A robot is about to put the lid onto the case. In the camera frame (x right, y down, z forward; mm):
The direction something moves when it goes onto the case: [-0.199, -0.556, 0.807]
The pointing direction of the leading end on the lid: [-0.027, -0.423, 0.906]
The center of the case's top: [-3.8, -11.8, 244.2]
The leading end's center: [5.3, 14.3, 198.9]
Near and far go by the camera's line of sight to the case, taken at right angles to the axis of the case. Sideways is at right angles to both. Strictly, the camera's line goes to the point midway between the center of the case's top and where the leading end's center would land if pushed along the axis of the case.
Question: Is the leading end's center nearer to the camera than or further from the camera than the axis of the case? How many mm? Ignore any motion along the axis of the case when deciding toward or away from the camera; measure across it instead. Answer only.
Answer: nearer, 4.5 mm

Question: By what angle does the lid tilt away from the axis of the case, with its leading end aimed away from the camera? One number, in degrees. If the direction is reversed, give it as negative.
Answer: +12

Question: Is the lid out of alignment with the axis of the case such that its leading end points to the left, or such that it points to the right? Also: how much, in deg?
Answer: right, 7 deg
